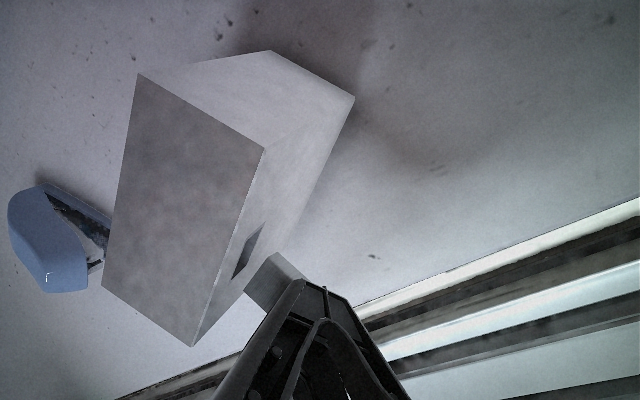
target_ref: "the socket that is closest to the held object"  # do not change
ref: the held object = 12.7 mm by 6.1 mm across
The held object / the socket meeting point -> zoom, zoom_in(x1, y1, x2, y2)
zoom_in(200, 220, 310, 330)
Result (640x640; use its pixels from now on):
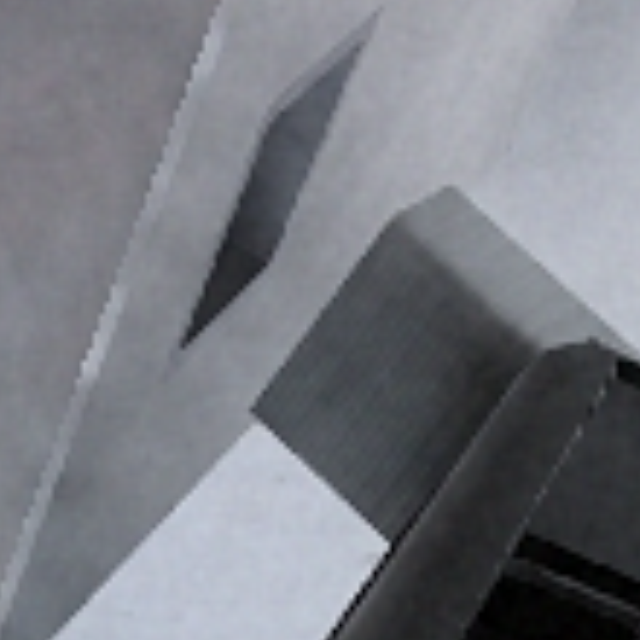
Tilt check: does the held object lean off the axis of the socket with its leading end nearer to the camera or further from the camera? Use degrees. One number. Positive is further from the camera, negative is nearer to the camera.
1
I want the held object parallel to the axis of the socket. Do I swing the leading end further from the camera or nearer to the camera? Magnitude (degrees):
nearer, 1°
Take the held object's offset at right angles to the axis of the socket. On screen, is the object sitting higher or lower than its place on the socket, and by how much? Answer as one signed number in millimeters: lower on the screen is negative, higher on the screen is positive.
-1.9 mm
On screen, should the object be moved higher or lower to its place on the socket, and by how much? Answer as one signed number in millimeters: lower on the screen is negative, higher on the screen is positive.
+1.9 mm
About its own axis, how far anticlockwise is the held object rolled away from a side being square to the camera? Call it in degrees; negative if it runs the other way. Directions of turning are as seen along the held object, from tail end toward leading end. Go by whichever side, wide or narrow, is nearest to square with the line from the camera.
30
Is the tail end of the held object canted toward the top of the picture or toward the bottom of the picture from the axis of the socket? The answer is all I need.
down
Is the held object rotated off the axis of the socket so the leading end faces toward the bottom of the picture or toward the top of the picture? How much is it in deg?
up, 10°
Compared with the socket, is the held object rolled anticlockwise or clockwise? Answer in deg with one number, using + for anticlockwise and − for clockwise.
-15
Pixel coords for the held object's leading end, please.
(348, 298)
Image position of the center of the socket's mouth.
(269, 197)
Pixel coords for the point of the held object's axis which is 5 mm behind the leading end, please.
(427, 371)
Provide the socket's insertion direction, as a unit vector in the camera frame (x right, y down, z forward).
[-0.85, -0.51, 0.15]
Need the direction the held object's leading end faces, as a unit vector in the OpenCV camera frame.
[-0.75, -0.64, 0.19]
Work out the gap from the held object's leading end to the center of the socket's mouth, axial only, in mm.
5.8 mm
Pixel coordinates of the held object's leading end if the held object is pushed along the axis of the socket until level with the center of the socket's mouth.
(245, 232)
